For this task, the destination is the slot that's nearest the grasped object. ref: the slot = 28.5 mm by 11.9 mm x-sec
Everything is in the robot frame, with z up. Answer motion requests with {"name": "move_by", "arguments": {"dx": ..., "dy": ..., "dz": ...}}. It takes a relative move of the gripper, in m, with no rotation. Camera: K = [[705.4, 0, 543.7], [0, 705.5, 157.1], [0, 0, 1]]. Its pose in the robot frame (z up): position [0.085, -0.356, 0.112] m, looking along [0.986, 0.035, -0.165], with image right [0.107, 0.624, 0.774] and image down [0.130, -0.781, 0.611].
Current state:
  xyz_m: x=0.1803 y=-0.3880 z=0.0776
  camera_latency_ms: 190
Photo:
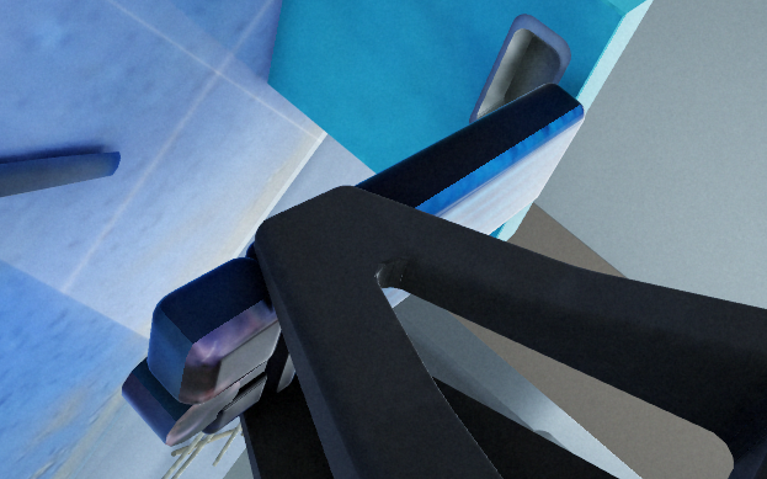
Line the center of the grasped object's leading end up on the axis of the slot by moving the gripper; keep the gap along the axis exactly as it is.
{"name": "move_by", "arguments": {"dx": -0.0016, "dy": 0.0017, "dz": -0.0117}}

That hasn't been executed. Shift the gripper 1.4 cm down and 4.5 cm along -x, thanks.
{"name": "move_by", "arguments": {"dx": -0.0450, "dy": 0.0000, "dz": -0.0140}}
